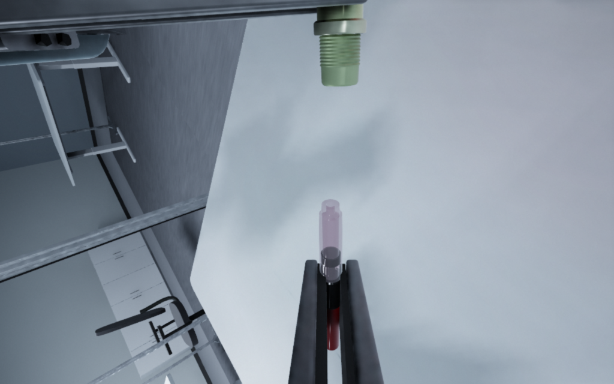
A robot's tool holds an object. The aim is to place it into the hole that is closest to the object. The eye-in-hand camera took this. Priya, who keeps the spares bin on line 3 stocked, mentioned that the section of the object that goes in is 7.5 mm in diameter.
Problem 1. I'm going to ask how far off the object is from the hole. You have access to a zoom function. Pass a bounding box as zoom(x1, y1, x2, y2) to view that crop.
zoom(170, 30, 490, 350)
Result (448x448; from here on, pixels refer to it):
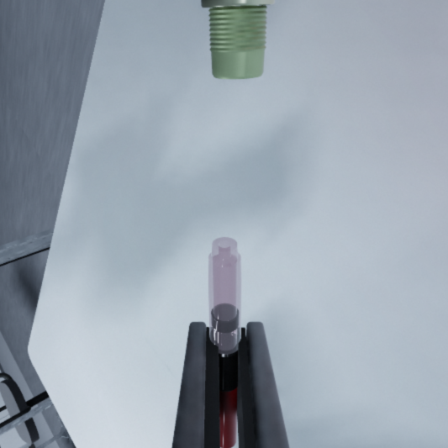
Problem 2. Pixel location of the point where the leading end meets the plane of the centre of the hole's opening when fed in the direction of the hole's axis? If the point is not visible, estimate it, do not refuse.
(222, 71)
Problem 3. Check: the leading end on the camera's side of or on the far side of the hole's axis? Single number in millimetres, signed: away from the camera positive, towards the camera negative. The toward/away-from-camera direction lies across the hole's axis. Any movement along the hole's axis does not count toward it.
7
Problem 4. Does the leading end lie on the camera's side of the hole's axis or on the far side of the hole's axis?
Far side
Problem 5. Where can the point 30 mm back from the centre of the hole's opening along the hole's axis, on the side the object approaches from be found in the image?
(237, 238)
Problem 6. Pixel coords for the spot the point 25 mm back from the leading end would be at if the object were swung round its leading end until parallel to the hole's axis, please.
(225, 337)
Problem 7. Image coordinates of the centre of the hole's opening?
(237, 76)
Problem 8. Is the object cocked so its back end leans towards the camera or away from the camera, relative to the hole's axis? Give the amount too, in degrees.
6° away
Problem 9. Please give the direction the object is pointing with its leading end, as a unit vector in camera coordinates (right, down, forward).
[-0.05, -0.84, -0.53]
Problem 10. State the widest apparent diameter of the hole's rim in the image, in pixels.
44
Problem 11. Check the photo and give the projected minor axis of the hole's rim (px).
6
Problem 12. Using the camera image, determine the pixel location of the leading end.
(224, 244)
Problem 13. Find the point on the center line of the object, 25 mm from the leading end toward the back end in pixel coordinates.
(225, 328)
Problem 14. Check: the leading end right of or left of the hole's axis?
Left
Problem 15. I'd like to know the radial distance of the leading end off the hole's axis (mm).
7
